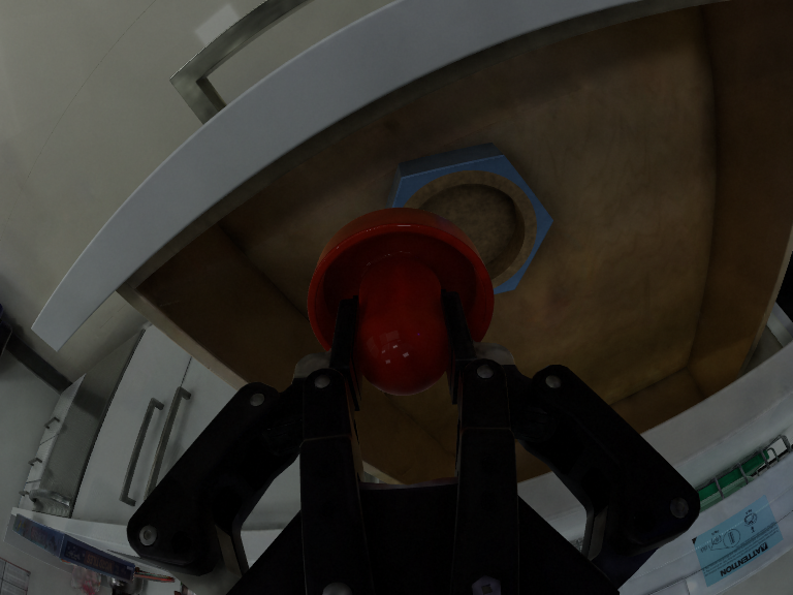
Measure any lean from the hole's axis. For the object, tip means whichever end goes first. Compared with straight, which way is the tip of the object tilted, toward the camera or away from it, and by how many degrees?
Away from the camera, 9.7°
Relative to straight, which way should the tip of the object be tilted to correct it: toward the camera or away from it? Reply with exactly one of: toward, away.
toward
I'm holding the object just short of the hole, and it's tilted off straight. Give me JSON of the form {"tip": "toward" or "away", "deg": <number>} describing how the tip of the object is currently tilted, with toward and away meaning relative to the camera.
{"tip": "away", "deg": 9.7}
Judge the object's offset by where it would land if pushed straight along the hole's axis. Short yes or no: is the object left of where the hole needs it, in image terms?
Yes
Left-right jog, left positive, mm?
-39.1 mm
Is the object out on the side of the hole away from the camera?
No
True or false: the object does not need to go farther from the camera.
False
